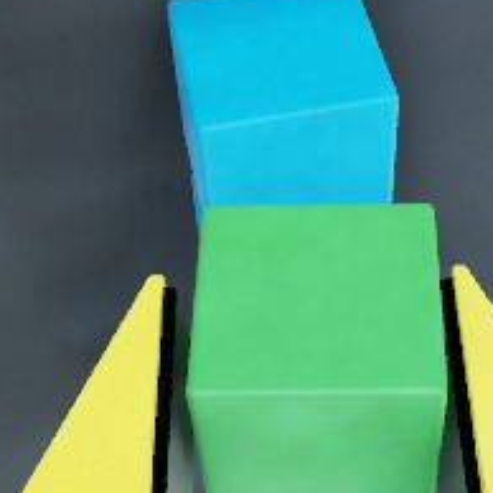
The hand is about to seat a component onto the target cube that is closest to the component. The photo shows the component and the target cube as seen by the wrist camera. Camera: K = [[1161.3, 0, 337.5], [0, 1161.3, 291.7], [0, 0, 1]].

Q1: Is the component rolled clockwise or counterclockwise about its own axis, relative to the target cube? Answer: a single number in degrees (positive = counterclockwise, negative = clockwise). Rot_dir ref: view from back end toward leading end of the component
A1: 1

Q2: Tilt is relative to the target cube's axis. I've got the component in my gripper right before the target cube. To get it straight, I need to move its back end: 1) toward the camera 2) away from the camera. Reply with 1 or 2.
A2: 2

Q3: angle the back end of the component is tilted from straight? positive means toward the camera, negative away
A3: +4°

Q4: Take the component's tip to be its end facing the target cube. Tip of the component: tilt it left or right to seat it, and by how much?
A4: Left by 13°

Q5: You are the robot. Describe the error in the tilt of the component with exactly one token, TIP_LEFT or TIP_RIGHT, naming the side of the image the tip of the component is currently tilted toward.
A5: TIP_RIGHT

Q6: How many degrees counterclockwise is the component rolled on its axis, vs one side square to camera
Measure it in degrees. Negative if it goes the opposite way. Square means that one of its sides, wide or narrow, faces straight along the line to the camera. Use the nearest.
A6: 1

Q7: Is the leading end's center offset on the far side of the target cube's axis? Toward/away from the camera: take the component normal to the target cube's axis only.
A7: No

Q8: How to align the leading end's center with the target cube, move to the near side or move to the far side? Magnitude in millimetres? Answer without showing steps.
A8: Far side, 5.3 mm
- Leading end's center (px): [320, 273]
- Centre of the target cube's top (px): [301, 184]
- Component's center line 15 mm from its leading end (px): [319, 362]
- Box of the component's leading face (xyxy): [201, 199, 434, 336]
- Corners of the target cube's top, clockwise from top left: [195, 131], [401, 97], [392, 230], [211, 263]
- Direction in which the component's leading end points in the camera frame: [-0.01, -0.79, 0.61]
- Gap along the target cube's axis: 21.1 mm
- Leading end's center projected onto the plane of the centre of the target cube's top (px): [288, 164]
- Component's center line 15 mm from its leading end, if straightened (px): [345, 361]
